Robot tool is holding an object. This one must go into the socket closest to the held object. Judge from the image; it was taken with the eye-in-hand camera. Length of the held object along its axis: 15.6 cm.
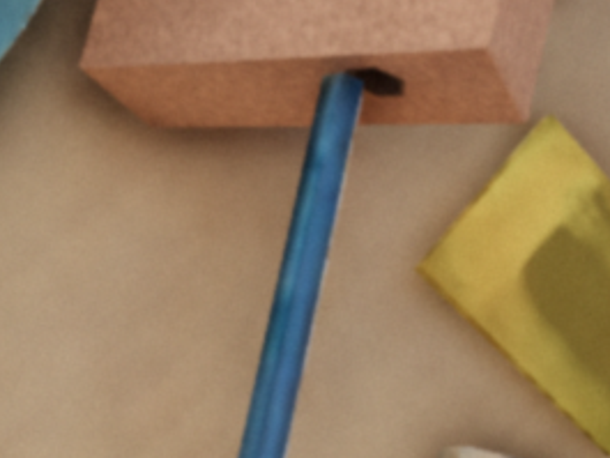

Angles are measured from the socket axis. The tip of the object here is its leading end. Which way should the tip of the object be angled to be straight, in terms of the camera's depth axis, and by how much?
Toward the camera, 4°
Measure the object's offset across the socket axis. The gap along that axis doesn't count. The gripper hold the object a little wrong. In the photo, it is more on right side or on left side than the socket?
Left side
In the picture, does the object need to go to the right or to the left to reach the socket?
It needs to go to the right.
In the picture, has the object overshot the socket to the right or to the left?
It has overshot to the left.
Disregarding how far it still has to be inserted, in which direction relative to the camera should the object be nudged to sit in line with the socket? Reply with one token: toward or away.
toward
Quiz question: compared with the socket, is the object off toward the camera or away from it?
Away from it
